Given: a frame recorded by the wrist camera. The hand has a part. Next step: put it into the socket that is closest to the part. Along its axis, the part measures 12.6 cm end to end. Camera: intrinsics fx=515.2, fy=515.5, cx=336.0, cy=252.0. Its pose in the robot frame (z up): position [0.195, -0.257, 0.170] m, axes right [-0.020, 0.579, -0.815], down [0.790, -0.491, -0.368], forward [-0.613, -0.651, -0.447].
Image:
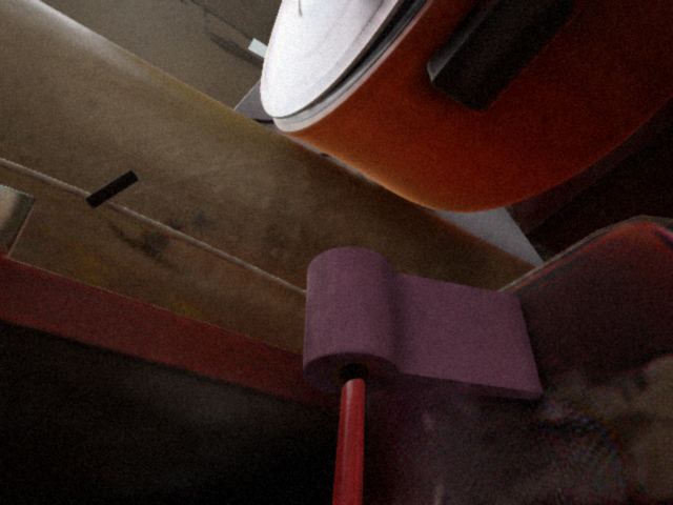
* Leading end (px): [352, 387]
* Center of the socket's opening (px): [351, 375]
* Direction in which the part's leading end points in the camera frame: [0.06, -0.68, 0.73]
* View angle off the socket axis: 64°
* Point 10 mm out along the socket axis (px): [351, 402]
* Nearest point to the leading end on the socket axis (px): [351, 401]
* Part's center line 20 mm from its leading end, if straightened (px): [353, 451]
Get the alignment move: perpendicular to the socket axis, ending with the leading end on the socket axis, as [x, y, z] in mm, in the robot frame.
[0.2, -8.9, -6.0]
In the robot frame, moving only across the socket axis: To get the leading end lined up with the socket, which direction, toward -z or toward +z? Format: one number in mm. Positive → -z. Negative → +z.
6.0
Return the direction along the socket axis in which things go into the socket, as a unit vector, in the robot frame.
[-1.00, -0.02, 0.00]
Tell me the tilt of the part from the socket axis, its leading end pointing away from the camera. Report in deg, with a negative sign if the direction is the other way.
8
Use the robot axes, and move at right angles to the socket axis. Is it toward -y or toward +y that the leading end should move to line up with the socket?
-y
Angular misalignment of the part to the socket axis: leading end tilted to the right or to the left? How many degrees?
Right, 3°
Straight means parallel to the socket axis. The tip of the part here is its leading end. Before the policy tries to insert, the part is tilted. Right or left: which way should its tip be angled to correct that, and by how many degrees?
Left, 3 degrees
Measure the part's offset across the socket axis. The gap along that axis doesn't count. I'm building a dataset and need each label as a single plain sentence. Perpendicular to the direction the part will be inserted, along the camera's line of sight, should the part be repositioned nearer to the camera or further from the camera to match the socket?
It should be repositioned further from the camera.
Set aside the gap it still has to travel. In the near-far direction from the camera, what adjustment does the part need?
Move it farther from the camera.
